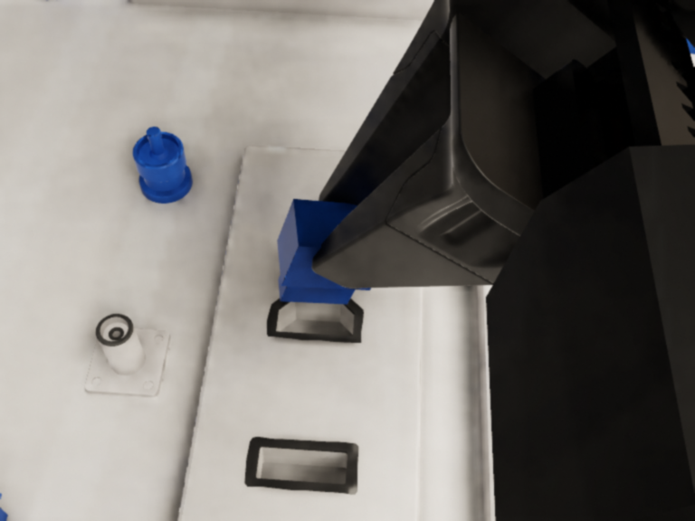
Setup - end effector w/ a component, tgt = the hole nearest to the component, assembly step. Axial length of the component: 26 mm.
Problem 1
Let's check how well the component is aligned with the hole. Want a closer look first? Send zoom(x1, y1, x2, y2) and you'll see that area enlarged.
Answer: zoom(240, 210, 410, 380)
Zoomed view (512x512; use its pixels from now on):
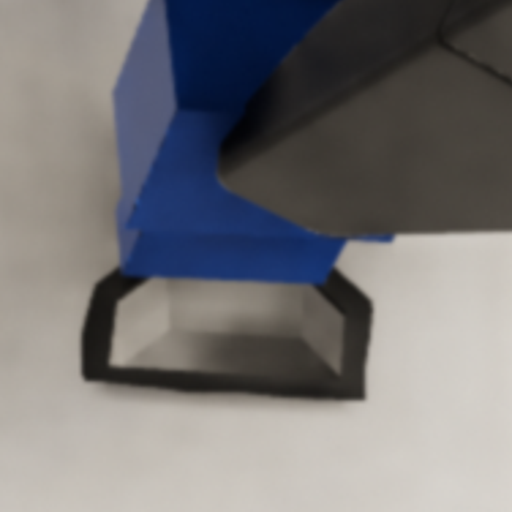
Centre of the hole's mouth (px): x=229, y=319
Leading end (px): x=218, y=235
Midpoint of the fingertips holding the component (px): x=283, y=122
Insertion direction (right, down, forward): [-0.02, 0.56, 0.83]
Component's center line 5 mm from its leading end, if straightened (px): x=217, y=201
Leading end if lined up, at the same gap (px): x=228, y=280
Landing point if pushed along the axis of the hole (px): x=219, y=275
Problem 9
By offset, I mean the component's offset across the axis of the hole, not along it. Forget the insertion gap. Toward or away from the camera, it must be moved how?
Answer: Toward the camera
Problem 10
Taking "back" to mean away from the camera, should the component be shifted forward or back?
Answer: forward
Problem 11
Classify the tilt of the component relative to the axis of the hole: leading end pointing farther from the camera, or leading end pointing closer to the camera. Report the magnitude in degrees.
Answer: 0 degrees
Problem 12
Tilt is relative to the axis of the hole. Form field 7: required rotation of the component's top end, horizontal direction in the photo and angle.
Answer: Left, 16°
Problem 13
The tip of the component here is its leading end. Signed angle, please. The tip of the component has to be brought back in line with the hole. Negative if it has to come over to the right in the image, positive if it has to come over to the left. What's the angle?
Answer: -16°
